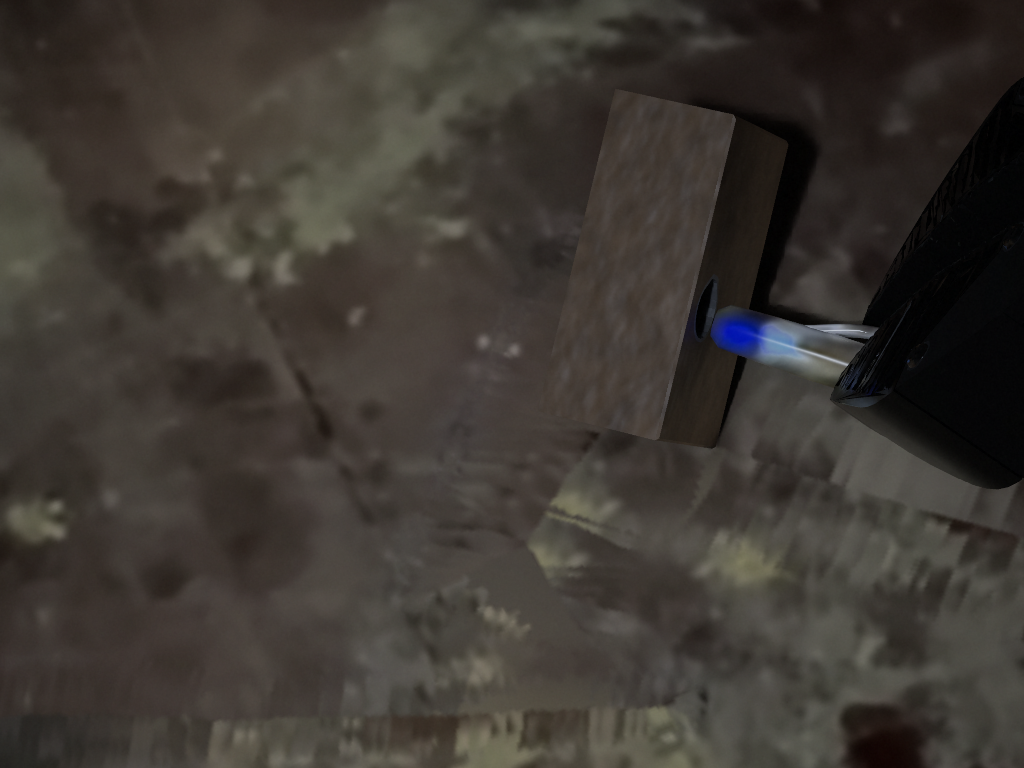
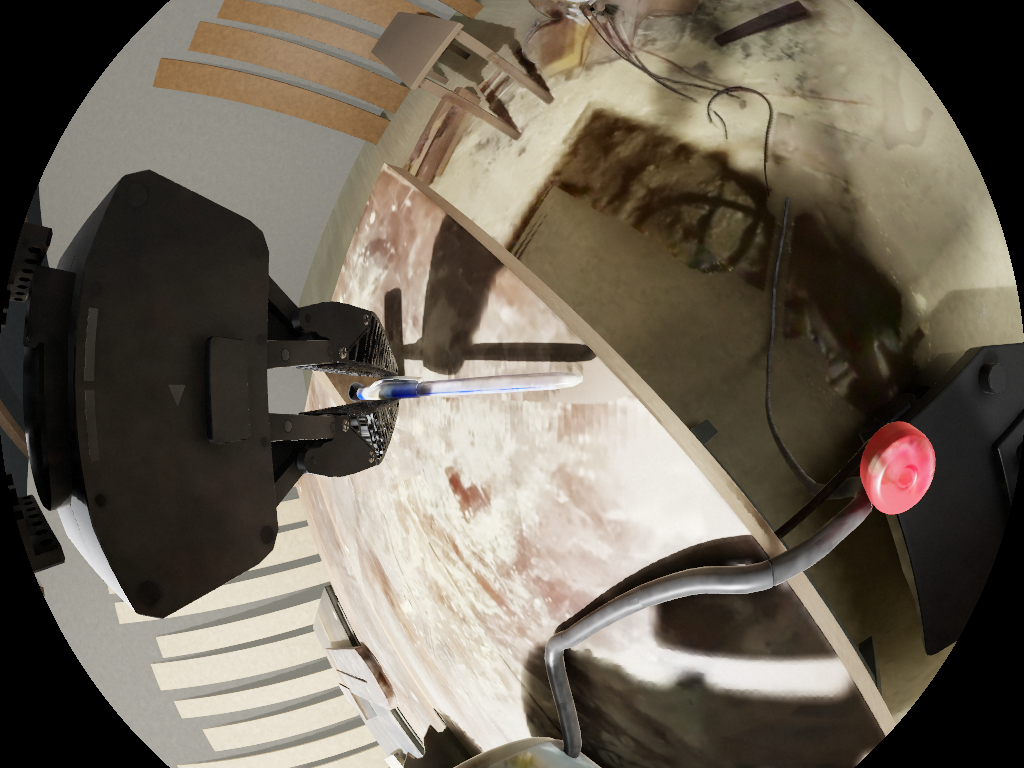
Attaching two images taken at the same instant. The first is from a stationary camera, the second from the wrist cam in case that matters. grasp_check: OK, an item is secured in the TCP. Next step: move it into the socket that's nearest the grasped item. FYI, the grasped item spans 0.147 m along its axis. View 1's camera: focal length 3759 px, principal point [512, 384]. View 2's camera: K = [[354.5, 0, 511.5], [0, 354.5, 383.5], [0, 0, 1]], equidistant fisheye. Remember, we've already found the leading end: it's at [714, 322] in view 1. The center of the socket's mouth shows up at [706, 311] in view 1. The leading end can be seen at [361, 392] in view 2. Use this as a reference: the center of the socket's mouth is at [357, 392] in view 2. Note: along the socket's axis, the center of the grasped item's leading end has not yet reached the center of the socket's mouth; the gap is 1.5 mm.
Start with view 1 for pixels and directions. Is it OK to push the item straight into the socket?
No. Tilt the item's back end 4.7° toward the top of the picture and 7.6° nearer to the camera, pivoting on its leading end. Shift the item 2 mm toward the top of the picture and 2 mm nearer to the camera. Then slide it straight in.
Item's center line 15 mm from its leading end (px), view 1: [795, 349]
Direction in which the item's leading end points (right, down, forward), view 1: [-0.93, -0.31, 0.18]
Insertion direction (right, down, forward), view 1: [-0.92, -0.23, 0.31]
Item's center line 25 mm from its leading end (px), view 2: [383, 391]
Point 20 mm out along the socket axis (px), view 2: [369, 391]
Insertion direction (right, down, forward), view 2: [-0.73, 0.03, 0.68]
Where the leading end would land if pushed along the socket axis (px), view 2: [360, 392]
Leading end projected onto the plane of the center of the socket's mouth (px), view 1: [706, 320]
